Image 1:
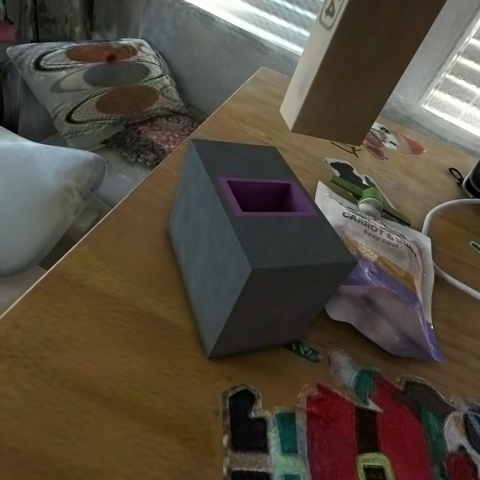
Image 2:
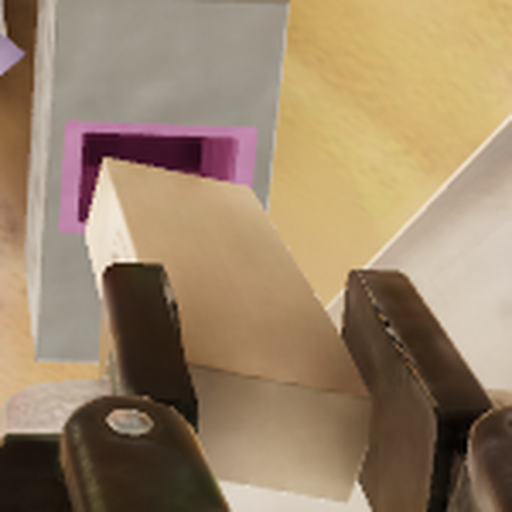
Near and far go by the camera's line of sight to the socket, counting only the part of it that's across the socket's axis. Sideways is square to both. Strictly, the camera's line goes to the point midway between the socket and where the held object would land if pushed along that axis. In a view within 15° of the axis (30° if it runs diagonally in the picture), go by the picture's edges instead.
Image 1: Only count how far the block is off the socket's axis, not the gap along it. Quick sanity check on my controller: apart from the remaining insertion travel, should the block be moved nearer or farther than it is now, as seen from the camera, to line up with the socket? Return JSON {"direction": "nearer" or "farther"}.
{"direction": "farther"}
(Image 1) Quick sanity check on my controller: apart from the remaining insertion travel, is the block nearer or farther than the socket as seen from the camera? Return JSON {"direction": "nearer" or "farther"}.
{"direction": "nearer"}
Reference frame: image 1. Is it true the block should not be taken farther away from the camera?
No
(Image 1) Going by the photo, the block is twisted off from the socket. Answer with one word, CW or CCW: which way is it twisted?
CW
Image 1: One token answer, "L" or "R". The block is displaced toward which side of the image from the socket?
R
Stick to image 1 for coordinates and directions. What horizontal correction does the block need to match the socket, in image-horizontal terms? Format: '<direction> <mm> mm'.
left 6 mm
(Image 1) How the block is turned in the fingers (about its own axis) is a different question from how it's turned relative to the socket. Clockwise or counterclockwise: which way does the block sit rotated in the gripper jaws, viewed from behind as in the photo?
Clockwise
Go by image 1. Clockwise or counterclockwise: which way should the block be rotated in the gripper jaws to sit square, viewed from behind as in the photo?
Counterclockwise
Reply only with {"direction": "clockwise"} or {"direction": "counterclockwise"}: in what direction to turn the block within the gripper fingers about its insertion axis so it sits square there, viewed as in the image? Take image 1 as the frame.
{"direction": "counterclockwise"}
